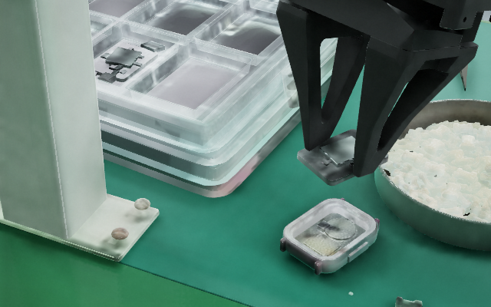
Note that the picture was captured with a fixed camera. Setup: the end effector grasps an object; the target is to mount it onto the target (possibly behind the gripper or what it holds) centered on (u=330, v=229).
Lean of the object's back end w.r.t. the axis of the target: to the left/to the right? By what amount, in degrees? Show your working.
Leading end at [342, 159]
10 mm back along its center line: [343, 143]
If it were straight, that would be at [343, 142]
The difference has a component of 0.0 px to the left
At about 2.03 px/mm, that's 0.0 / 2.03 = 0.0 mm
Its back end leans asin(0.0 / 10) = 0° that way
Answer: 0 degrees

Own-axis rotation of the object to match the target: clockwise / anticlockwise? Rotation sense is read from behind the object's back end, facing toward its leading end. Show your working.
Across its leading end, its midline runs from [312, 172] to [371, 146]
Matched to the target, that would run from [317, 175] to [366, 143]
So it's rolled about 11° clockwise
Answer: anticlockwise

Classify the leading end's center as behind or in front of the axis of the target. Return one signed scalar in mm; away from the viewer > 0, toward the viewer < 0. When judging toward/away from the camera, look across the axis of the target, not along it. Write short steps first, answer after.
Leading end at [342, 159], target at [330, 229]
Gap along the axis ≈ 32.5 mm
Pushed straight on, it lands at [338, 209]
Its miss has a component of 21.2 px away from the viewer
Scale that way ≈ 1.25 px/mm
Offset = 21.2 / 1.25 = 17.0 mm
Answer: 17.0

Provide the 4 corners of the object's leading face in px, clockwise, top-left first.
[294, 157], [353, 132], [390, 160], [330, 187]

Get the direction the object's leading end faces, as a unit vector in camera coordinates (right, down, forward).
[0.00, 0.80, 0.60]

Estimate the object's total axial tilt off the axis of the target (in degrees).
1 degree
